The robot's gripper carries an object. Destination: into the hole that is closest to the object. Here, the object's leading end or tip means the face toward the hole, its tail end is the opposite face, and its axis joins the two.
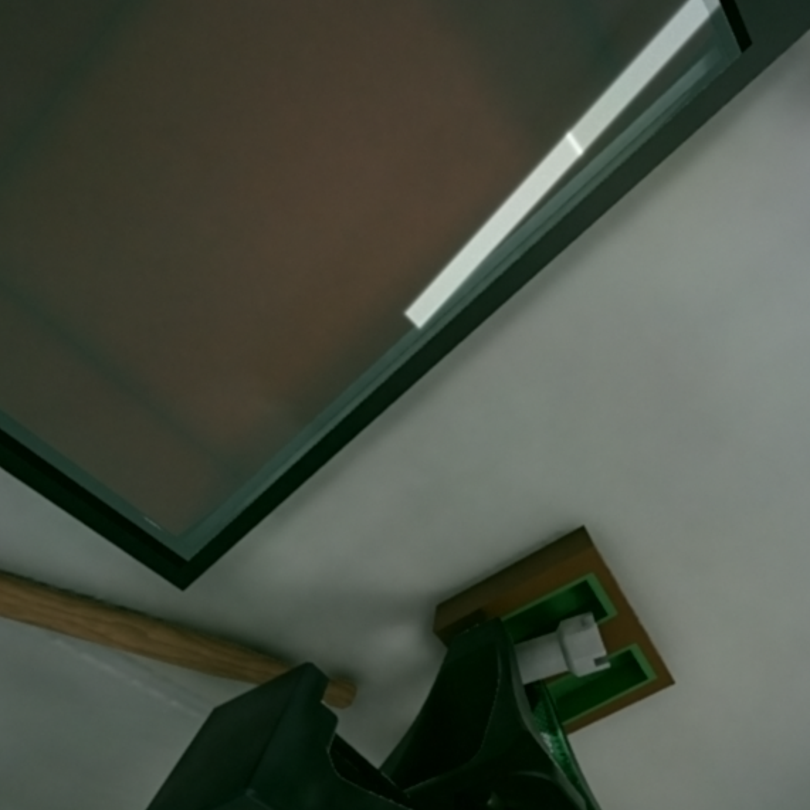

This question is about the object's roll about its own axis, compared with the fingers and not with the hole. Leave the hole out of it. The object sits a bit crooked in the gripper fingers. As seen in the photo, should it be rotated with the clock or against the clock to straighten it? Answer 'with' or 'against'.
against
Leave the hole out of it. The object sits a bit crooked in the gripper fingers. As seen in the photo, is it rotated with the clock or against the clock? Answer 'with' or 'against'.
with
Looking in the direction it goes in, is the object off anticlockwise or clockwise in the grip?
clockwise
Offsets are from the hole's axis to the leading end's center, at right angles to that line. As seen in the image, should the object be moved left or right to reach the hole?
Right
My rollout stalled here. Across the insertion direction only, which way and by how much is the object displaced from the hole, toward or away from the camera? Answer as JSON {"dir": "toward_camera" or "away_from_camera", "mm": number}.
{"dir": "away_from_camera", "mm": 2.0}
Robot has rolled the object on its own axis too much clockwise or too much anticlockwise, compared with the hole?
clockwise
